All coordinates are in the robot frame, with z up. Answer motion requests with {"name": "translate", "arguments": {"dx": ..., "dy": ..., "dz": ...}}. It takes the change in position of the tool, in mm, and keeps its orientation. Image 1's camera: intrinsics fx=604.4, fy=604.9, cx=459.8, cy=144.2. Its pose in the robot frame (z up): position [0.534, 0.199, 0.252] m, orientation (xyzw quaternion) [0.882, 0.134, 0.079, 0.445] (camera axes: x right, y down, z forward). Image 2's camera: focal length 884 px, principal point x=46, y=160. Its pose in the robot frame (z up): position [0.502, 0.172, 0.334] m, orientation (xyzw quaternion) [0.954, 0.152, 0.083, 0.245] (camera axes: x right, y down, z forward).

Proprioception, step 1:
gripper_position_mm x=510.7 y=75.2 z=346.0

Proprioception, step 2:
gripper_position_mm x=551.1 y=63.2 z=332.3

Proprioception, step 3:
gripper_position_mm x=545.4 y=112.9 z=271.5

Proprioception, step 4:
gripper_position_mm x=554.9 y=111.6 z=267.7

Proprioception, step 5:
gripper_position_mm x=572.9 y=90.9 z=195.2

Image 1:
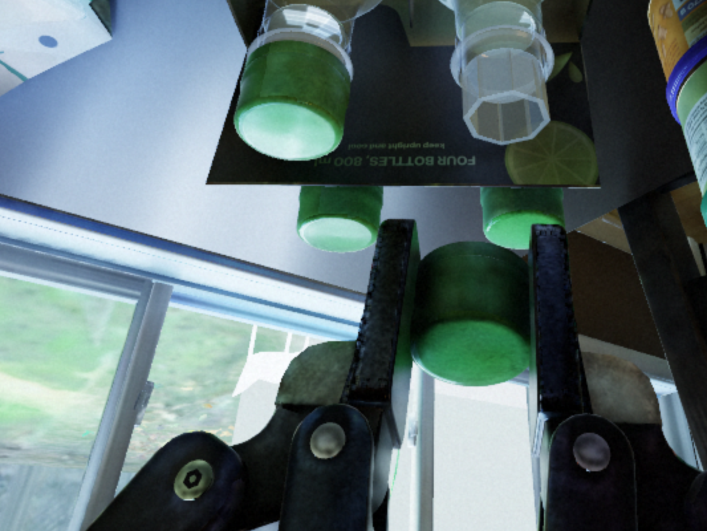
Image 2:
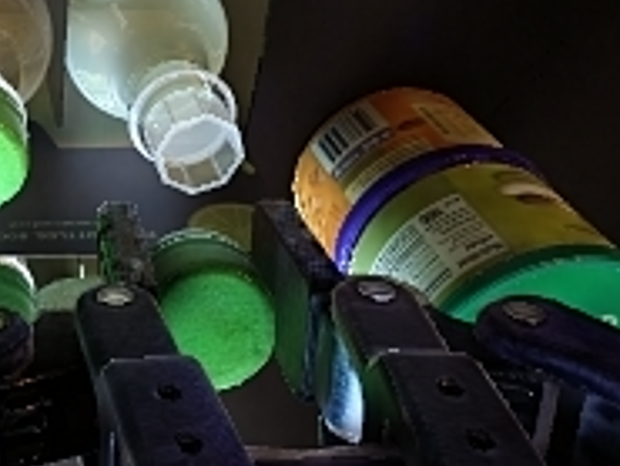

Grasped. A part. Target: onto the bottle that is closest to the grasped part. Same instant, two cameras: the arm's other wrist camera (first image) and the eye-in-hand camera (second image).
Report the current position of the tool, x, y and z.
x=572.9 y=90.9 z=195.2
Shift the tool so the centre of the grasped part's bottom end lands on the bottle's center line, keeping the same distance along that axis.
{"name": "translate", "arguments": {"dx": 5.3, "dy": 12.4, "dz": 0.0}}
